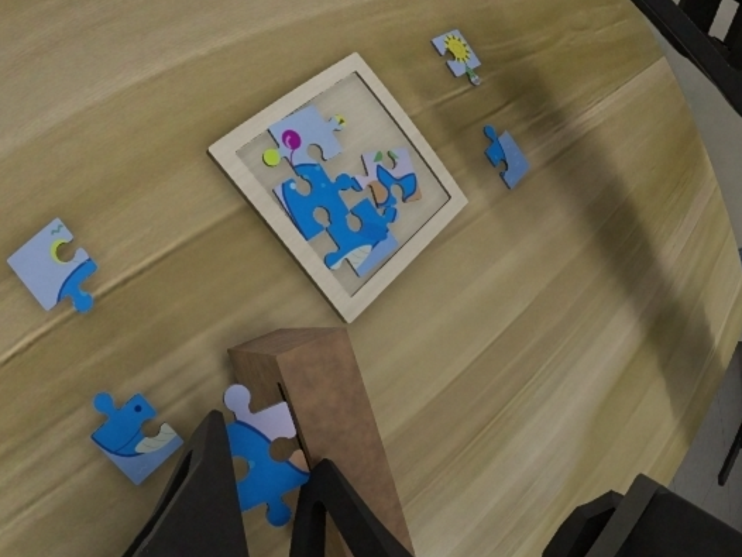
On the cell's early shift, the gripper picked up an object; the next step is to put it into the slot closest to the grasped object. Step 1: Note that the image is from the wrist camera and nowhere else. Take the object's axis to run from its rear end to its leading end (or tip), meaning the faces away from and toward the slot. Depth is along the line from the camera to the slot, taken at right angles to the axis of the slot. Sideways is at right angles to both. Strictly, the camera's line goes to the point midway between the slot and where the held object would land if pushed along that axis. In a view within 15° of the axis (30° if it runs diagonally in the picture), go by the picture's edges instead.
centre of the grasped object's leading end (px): (297, 440)
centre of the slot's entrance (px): (302, 451)
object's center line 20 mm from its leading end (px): (244, 464)
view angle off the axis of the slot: 74°
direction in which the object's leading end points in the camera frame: [0.88, -0.32, 0.35]
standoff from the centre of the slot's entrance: 2.9 mm
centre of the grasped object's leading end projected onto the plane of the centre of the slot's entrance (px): (305, 437)
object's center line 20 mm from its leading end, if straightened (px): (245, 465)
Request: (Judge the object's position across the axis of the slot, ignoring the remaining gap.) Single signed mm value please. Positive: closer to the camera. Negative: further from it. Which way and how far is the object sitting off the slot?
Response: 10.2
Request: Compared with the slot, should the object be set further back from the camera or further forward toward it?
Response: Further back
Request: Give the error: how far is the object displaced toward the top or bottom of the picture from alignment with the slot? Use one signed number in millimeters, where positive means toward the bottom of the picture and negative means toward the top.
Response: -4.1 mm
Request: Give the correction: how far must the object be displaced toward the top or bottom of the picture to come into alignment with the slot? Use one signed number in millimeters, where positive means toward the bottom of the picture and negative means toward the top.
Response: +4.1 mm
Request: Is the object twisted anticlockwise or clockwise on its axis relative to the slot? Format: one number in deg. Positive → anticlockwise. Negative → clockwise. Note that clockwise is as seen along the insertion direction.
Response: 0
